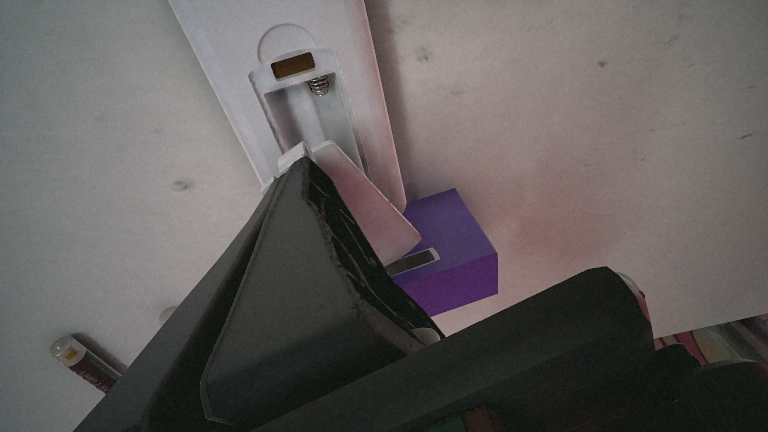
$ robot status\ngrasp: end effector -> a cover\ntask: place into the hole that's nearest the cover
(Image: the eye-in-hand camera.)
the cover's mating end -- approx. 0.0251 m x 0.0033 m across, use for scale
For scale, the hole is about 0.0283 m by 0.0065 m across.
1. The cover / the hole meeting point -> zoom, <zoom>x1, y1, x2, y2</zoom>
<zoom>240, 50, 520, 330</zoom>
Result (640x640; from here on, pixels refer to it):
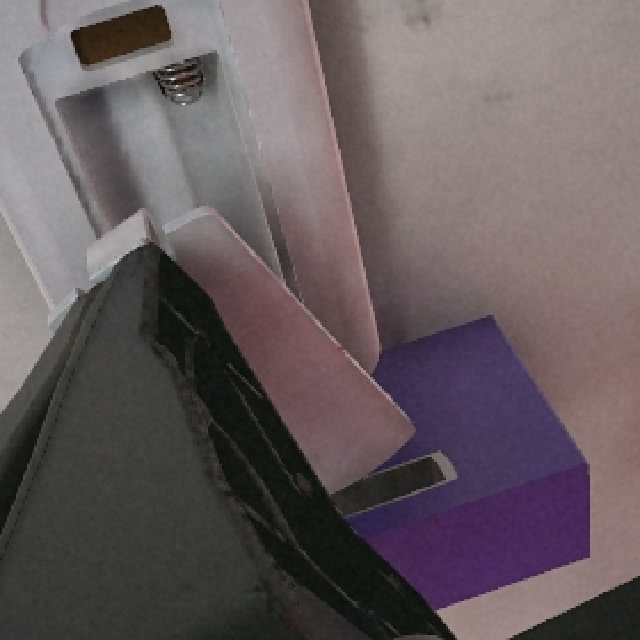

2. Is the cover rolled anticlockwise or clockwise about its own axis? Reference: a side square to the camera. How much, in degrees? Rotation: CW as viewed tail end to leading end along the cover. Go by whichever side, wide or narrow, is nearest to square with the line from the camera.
21 degrees clockwise

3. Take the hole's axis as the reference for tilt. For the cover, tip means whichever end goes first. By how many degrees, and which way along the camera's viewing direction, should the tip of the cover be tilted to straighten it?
8° toward the camera

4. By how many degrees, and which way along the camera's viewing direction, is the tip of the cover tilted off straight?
8° away from the camera

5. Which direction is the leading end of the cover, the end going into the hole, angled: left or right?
right

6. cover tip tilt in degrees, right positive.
20

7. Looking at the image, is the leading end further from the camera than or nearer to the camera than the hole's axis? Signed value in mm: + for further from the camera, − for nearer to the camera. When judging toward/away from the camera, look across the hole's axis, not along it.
0.5

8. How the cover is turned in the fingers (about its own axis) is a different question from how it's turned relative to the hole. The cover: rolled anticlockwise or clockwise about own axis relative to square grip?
Anticlockwise

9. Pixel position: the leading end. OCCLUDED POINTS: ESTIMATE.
(358, 472)

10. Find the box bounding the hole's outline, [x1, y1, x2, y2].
[278, 454, 447, 535]

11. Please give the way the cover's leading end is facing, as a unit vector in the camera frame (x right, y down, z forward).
[0.48, 0.48, 0.73]

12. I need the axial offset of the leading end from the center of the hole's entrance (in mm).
5.1

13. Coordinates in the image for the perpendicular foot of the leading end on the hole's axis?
(357, 475)

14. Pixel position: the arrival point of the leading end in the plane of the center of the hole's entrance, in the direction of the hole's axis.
(363, 491)
